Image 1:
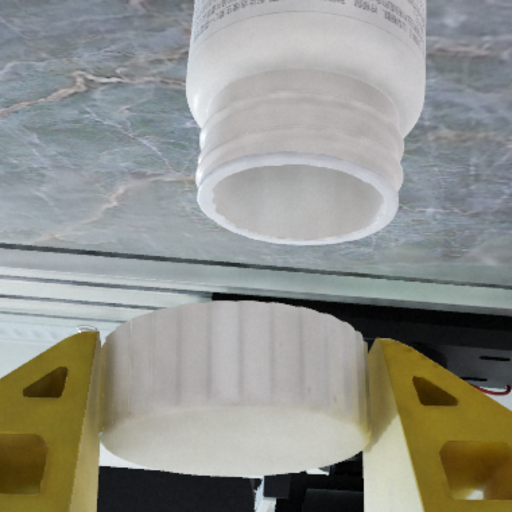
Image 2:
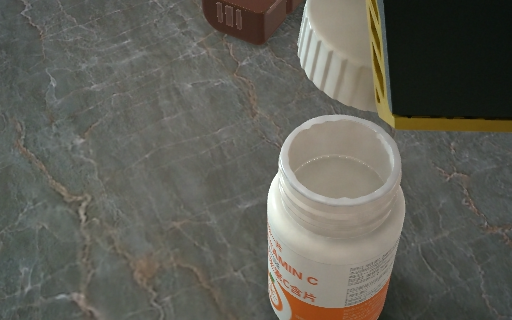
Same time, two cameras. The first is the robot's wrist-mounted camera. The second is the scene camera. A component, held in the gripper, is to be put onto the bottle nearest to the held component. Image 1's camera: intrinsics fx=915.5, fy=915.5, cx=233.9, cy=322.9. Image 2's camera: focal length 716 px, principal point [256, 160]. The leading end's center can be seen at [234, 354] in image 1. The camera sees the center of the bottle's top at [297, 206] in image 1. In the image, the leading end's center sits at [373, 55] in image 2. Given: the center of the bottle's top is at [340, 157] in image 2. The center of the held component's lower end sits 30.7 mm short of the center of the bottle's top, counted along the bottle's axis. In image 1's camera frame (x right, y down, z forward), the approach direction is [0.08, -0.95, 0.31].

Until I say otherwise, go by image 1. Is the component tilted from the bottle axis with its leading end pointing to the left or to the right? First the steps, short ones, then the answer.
Leading end at [234, 354]
10 mm back along its center line: [234, 415]
If it were straight, that would be at [229, 416]
The difference has a component of 5.3 px to the right
At about 6.47 px/mm, that's 5.3 / 6.47 = 0.8 mm
Its rear end leans asin(0.8 / 10) = 5° that way, so its leading end points to the left
So: Left
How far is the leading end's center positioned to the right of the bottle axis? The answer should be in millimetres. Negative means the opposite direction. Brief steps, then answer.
Leading end at [234, 354], bottle at [297, 206]
Gap along the axis ≈ 30.7 mm
Pushed straight on, it lands at [249, 179]
Its miss has a component of 49.8 px to the left
Scale that way ≈ 5.78 px/mm
Offset = 49.8 / 5.78 = 8.6 mm
So: -8.6
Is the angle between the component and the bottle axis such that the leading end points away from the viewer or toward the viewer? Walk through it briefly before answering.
If it were straight, the component would be seen about 74° from end-on
It's seen about 69° from end-on
Its rear end leans 74 - 69 = 5° toward the viewer, so its leading end points away from the viewer
So: Away
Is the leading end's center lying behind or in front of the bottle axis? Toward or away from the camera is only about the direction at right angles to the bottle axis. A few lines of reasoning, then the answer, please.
Image 1: leading end at [234, 354], bottle at [297, 206]
Image 2: leading end at [373, 55], bottle at [340, 157]
Let g be the gap along the axis, d the offset away from image 1's camera, and s the offset to the right in image 1
s ≈ -8.6 mm
In image 1 it looks 23.8 mm out along the axis: 0.9 g + 0.43 d + 0.01 s = 23.8
In image 2 it looks 5.7 mm across the axis (right is positive): -0.95 d + 0.33 s = 5.7
Solving: g = 30.8 mm, d = -9.0 mm
So: In front
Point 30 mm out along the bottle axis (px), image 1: [286, 369]
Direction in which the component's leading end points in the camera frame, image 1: [0.00, -0.92, 0.39]
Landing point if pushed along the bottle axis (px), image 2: [362, 131]
